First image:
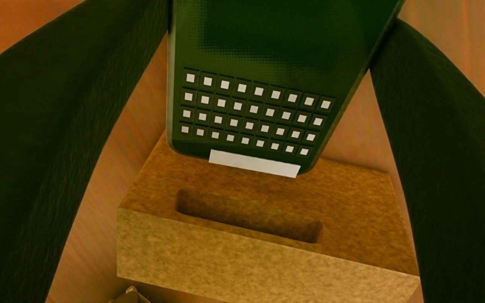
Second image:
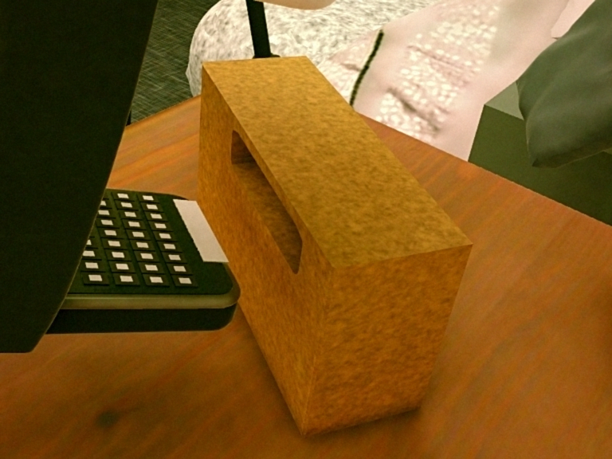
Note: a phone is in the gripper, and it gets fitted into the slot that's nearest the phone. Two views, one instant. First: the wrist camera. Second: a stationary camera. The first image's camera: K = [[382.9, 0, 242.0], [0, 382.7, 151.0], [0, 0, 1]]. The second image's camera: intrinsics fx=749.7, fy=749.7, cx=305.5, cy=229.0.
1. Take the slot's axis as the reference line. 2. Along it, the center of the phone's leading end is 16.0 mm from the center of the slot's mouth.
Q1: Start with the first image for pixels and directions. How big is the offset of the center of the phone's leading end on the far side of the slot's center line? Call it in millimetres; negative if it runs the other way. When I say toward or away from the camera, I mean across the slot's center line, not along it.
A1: 12.5

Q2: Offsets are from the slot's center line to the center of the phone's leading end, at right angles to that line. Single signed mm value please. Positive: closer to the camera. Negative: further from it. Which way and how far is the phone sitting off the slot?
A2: -12.5

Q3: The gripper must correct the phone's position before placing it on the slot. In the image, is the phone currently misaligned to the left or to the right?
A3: To the left

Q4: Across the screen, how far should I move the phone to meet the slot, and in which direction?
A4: 8.2 mm to the right

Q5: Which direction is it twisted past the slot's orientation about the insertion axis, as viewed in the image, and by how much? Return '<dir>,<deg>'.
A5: counterclockwise,5

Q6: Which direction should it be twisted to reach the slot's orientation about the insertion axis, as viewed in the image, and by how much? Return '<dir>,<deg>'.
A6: clockwise,5

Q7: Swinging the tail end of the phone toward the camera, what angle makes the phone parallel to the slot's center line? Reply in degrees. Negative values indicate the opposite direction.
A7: -12
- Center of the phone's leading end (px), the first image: (240, 158)
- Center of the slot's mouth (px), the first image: (248, 215)
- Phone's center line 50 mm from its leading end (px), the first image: (267, 44)
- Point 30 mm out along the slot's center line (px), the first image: (265, 151)
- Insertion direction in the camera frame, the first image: [-0.18, 0.81, 0.55]
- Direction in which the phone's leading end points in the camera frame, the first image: [-0.16, 0.67, 0.72]
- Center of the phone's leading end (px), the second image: (214, 255)
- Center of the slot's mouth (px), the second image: (262, 196)
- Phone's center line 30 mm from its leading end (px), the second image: (107, 253)
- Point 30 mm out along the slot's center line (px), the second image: (158, 210)
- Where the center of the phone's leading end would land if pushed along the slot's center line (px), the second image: (268, 247)
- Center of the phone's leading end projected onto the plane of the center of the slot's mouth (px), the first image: (233, 190)

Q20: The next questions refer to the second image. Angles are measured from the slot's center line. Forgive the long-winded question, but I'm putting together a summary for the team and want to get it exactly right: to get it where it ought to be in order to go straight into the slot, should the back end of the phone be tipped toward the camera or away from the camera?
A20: Away

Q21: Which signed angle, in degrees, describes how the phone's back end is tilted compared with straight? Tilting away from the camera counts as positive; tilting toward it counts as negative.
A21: -7°

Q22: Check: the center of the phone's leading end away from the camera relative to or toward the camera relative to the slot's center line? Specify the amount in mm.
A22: Away, 1.8 mm

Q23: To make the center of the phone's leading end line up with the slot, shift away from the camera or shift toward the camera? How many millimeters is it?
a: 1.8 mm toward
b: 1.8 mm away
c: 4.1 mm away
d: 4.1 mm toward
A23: a
